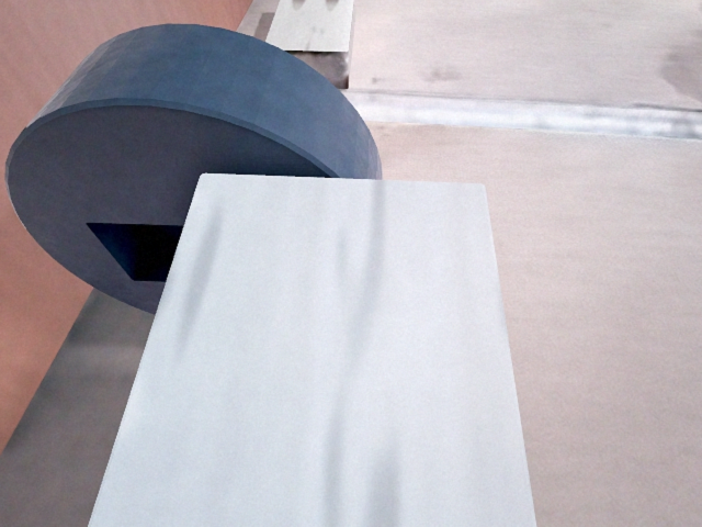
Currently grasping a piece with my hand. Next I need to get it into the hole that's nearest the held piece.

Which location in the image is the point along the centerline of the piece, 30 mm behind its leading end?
x=328, y=397

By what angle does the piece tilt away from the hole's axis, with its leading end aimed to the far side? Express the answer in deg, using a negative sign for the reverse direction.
-5

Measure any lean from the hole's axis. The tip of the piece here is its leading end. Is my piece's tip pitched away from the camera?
No.

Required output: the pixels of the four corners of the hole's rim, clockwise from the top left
x=84, y=222, x=306, y=229, x=315, y=287, x=132, y=280

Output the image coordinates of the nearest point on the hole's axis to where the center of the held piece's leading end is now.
x=205, y=271

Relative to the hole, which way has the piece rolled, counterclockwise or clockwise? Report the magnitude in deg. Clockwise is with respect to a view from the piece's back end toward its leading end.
clockwise, 1°

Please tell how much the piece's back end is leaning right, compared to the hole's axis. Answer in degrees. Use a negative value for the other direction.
+1

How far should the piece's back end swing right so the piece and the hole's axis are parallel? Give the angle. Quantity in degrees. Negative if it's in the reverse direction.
-1

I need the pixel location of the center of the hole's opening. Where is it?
x=210, y=257

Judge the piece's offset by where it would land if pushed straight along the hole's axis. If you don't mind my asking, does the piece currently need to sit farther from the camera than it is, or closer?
farther

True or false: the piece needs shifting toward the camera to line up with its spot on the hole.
False

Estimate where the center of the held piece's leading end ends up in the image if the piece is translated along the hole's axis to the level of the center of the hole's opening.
x=344, y=202

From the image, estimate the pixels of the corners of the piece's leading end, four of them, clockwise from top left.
x=199, y=171, x=486, y=182, x=455, y=252, x=233, y=243

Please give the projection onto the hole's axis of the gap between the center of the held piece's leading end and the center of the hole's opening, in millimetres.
3.5 mm

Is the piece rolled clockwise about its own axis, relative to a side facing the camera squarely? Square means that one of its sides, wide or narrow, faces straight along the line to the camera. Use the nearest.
no
